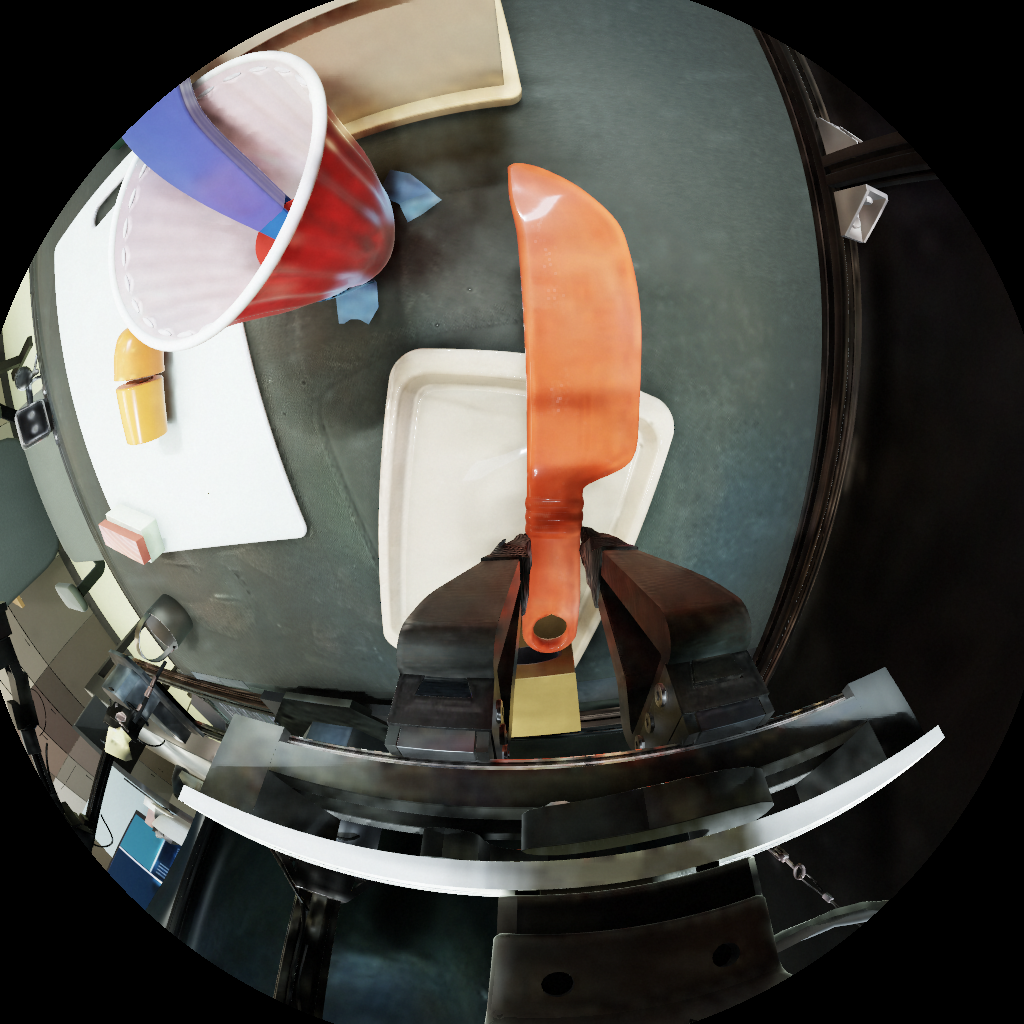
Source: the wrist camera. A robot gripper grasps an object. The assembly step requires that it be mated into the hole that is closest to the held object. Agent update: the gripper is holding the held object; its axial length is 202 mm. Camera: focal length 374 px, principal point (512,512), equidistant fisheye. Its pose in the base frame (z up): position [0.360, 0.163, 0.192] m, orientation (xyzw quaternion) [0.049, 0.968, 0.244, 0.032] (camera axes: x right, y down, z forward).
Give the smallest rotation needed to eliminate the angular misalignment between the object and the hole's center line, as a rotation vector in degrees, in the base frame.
[-4, 0, 11]
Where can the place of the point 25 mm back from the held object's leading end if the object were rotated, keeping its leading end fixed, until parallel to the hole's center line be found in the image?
(540,613)
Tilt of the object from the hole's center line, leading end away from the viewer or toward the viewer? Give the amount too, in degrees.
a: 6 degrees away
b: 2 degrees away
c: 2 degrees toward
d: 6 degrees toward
c
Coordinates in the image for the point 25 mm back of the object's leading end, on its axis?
(551,610)
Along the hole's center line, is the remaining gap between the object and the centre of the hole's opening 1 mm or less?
yes
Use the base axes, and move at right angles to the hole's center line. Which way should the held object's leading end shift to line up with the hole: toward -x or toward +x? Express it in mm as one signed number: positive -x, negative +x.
-9
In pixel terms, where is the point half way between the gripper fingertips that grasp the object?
(554,537)
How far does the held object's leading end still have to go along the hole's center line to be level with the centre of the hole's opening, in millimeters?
1 mm
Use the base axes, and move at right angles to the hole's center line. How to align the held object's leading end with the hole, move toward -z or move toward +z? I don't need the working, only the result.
+z
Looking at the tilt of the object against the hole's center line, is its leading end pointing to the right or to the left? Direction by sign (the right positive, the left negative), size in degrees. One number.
-11
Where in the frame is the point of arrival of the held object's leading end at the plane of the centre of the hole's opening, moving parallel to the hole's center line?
(547,650)
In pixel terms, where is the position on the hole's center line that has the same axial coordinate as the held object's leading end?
(529,654)
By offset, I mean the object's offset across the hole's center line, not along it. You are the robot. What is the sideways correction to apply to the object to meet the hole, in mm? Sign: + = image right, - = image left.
-9 mm
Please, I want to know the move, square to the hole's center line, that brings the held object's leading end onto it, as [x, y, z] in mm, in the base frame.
[8.6, 0.6, 1.8]
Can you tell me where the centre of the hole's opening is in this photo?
(530,655)
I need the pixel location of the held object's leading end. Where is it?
(547,649)
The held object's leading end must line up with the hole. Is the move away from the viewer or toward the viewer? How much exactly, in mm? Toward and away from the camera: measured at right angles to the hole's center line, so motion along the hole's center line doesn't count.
toward, 1 mm
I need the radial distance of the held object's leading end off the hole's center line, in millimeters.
9 mm
